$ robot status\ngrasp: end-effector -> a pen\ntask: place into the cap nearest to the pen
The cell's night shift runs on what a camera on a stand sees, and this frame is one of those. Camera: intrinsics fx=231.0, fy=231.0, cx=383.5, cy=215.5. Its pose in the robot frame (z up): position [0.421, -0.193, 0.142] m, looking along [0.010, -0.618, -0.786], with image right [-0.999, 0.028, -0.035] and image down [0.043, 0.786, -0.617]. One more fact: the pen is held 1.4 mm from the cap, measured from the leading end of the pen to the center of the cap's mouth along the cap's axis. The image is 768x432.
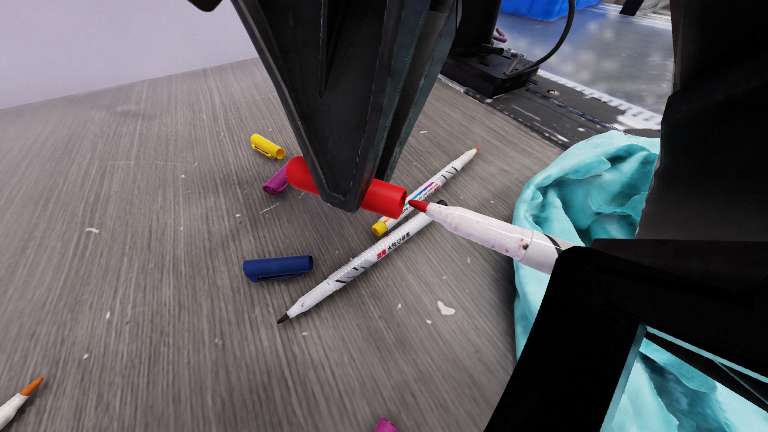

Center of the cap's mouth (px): (401, 204)
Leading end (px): (408, 201)
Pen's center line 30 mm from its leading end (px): (501, 237)
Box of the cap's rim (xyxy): [396, 191, 406, 217]
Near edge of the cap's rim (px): (399, 203)
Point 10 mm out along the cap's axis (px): (431, 213)
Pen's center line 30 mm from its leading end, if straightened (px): (501, 230)
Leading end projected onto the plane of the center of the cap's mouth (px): (404, 200)
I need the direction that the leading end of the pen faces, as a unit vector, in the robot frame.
[0.84, -0.54, -0.03]
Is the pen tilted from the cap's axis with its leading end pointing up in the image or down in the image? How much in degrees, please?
Up, 4°
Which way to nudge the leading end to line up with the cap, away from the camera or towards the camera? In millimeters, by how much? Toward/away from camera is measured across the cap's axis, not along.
Towards, 1.9 mm
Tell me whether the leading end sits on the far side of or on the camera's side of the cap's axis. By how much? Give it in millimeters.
Far side, 1.9 mm
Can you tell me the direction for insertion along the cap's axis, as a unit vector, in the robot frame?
[0.91, -0.42, 0.03]
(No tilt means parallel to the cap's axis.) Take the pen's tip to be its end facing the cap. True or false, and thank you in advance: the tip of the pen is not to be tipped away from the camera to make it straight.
True
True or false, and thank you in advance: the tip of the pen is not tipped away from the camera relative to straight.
False
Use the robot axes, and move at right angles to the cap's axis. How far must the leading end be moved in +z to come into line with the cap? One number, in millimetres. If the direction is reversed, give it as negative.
0.4
